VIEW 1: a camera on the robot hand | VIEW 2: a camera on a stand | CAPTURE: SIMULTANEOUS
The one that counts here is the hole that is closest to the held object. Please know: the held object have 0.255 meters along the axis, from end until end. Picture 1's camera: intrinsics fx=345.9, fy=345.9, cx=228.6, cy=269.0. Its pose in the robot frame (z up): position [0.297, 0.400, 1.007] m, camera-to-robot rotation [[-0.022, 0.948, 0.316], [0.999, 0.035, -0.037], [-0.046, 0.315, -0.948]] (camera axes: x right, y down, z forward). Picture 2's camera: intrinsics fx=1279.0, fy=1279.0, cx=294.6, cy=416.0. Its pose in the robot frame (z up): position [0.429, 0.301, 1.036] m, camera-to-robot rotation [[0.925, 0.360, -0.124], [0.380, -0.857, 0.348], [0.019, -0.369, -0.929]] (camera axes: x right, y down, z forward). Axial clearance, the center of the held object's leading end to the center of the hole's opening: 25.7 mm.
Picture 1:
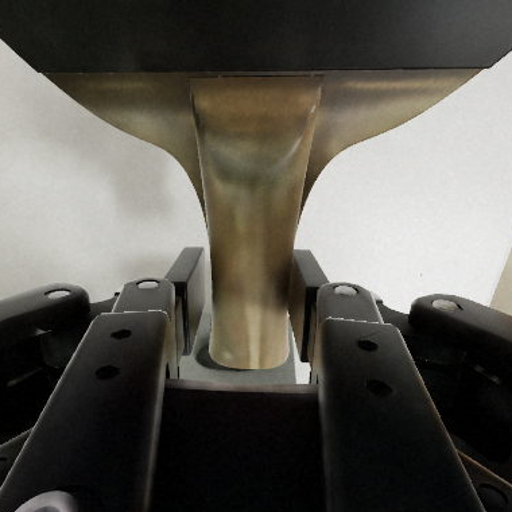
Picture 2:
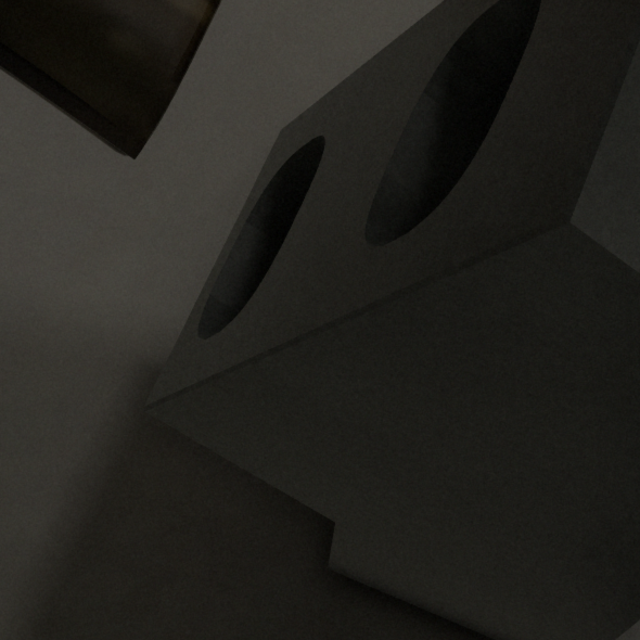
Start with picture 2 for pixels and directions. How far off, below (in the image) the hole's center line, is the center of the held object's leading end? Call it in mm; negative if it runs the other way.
-15.3
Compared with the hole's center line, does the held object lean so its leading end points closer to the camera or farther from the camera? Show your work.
If it were straight, the held object would be seen about 83° from end-on
It's seen about 87° from end-on
Its rear end leans 87 - 83 = 4° farther from the camera, so its leading end points closer to the camera
Answer: Closer
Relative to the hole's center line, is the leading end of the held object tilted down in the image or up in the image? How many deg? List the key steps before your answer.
Leading end at (186, 65)
10 mm back along its center line: (125, 28)
If it were straight, that would be at (127, 24)
The difference has a component of 4.4 px down in the image
At about 7.09 px/mm, that's 4.4 / 7.09 = 0.6 mm
Its rear end leans asin(0.6 / 10) = 3° that way, so its leading end points up in the image
Answer: Up, 3°
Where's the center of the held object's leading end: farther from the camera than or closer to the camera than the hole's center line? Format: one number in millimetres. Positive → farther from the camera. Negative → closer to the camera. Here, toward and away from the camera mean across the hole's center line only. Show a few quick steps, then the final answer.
Picture 2: leading end at (186, 65), hole at (260, 237)
Picture 1: leading end at (248, 349), hole at (230, 346)
Let g be the gap along the axis, d the offset away from picture 2's camera, and s the offset downward in picture 2
s ≈ -15.3 mm
In picture 2 it looks 22.5 mm out along the axis: 0.97 g + 0.23 d + 0.01 s = 22.5
In picture 1 it looks -1.2 mm out along the axis: 0.52 g + 0.72 d + 0.46 s = -1.2
Solving: g = 25.9 mm, d = -10.6 mm
Answer: -10.6
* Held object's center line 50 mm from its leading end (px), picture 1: (251, 254)
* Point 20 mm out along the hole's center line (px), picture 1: (230, 322)
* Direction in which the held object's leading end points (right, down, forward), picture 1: [0.02, 0.75, 0.66]
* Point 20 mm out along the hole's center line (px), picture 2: (155, 168)
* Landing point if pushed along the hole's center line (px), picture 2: (327, 163)
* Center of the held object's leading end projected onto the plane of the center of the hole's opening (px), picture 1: (246, 378)
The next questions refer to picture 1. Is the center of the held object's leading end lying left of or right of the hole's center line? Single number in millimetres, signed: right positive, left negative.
8.1
